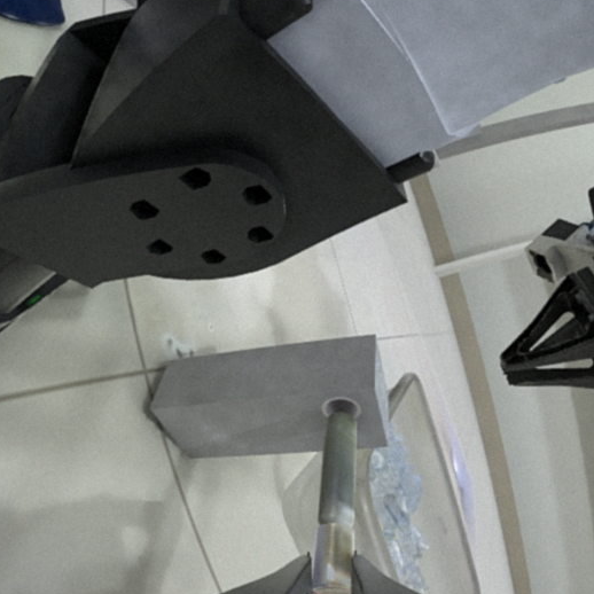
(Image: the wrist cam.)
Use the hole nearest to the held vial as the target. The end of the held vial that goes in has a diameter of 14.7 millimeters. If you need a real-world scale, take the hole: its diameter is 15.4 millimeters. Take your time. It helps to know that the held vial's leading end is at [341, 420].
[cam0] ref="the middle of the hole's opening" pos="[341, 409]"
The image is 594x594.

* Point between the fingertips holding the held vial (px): [331, 568]
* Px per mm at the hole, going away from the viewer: 1.3
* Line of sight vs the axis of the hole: 51°
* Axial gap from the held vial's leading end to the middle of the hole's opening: 5.0 mm
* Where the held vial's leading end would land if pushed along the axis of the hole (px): [341, 412]
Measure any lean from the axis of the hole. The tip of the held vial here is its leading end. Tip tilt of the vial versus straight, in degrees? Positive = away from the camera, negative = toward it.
+2°
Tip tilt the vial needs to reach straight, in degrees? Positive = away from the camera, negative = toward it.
-2°
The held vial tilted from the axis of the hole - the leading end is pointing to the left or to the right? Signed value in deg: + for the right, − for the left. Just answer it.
-1
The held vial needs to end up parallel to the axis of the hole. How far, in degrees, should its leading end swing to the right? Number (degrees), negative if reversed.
+1
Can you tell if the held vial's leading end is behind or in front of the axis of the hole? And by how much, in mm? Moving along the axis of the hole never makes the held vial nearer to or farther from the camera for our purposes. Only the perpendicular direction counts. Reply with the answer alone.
2.0 mm behind
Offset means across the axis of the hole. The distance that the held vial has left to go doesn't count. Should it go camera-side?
Yes.
